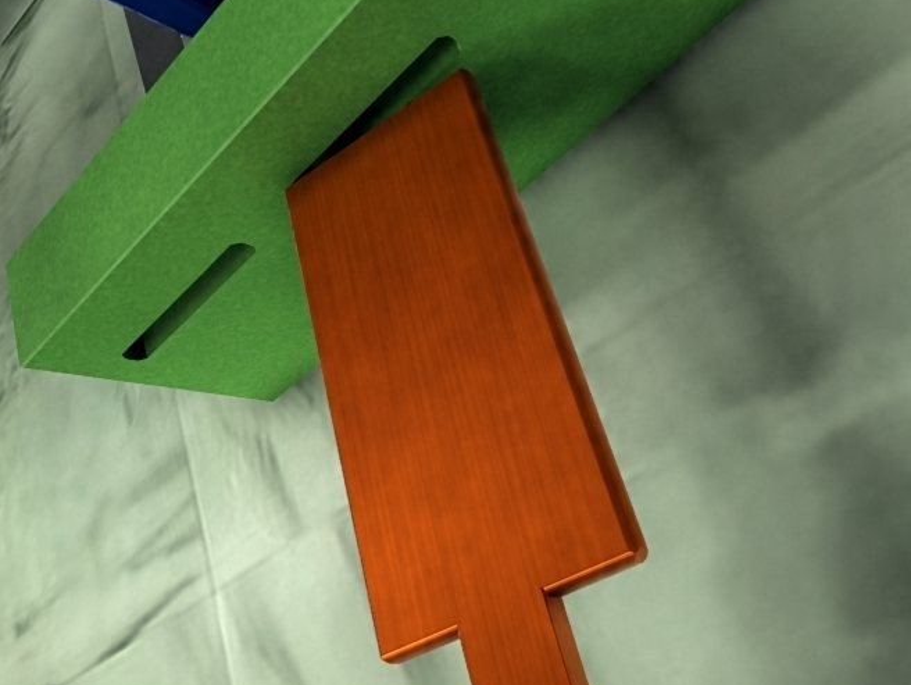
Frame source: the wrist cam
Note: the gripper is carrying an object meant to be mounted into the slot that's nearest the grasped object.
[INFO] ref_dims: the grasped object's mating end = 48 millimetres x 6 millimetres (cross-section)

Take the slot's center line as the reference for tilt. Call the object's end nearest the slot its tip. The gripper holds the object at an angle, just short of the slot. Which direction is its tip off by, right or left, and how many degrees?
Right, 5 degrees
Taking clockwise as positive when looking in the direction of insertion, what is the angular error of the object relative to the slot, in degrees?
9°
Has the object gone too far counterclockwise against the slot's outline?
No
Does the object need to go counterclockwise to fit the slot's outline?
Yes
